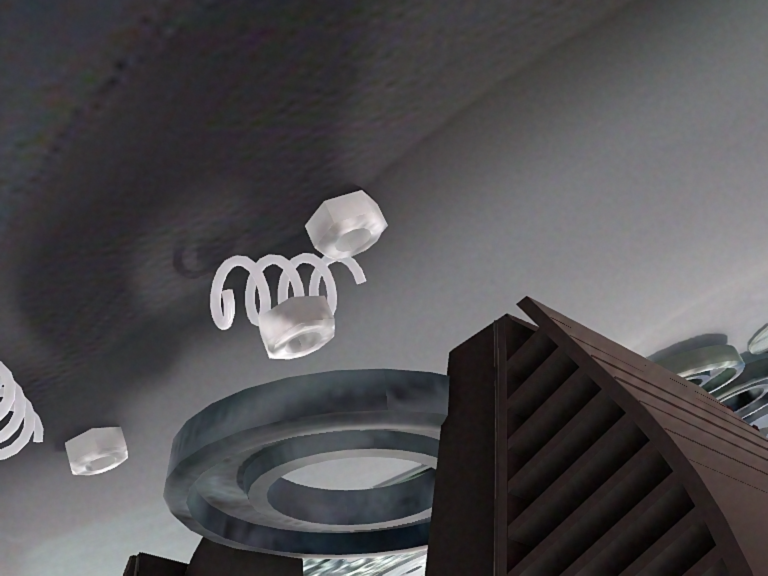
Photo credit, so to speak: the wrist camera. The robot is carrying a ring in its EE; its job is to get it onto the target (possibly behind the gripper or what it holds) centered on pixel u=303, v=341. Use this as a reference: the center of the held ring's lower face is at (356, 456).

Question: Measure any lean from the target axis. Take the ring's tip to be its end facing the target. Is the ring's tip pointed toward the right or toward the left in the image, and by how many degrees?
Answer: Toward the right, 18.1°

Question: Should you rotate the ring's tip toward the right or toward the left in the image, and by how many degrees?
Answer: Toward the left, 18.1°

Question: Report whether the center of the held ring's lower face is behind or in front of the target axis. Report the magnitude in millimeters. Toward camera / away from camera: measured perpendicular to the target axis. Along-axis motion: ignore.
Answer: behind, 7.2 mm

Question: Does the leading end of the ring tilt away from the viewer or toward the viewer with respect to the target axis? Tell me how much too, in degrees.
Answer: away, 8.2°

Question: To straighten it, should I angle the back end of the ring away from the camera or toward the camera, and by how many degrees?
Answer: Away from the camera, 8.2 degrees

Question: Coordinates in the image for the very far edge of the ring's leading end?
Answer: (374, 518)

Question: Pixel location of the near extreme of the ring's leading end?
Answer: (331, 369)

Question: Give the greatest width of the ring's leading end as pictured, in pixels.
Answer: 371 px

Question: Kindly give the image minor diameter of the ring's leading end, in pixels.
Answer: 151 px

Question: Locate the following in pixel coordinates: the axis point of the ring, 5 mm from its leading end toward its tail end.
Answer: (358, 493)

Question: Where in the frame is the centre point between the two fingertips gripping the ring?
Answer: (365, 406)

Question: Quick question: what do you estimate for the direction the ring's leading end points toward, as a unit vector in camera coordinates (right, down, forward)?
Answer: [-0.06, -0.83, 0.55]

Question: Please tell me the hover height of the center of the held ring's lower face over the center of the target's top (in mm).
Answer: 14.7 mm

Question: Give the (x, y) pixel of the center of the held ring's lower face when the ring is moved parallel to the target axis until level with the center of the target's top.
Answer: (316, 359)

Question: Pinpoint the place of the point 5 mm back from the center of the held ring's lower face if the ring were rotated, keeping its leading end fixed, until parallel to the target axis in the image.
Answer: (371, 492)

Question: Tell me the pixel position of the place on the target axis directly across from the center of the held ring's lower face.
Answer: (345, 443)

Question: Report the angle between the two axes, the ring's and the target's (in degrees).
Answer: 19.8°
